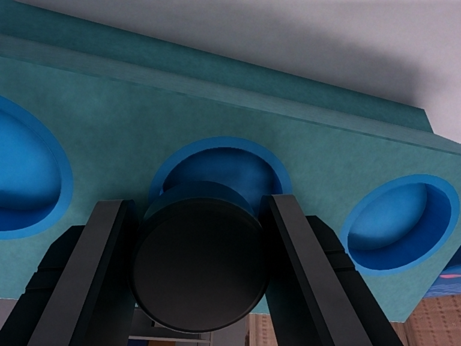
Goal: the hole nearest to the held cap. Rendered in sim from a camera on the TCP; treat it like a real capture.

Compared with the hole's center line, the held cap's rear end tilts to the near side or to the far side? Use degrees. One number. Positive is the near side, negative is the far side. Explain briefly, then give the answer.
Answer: If it were straight, the held cap would be seen about 39° from end-on
It's seen about 25° from end-on
Its rear end leans 39 - 25 = 14° to the near side, so its leading end points to the far side
Answer: +14
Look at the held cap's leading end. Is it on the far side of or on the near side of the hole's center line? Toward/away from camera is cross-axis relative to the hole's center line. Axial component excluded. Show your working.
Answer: Leading end at (200, 237), hole at (222, 205)
Gap along the axis ≈ 5.8 mm
Pushed straight in, it lands at (200, 224)
Its miss has a component of 16.7 px to the far side
Scale that way ≈ 3.03 px/mm
Offset = 16.7 / 3.03 = 5.5 mm
Answer: far side
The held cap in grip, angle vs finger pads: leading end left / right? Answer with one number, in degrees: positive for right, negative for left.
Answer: 0
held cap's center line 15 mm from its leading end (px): (201, 268)
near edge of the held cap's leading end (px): (194, 180)
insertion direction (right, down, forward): [-0.11, -0.43, 0.89]
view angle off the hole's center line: 33 degrees
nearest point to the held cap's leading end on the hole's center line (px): (224, 217)
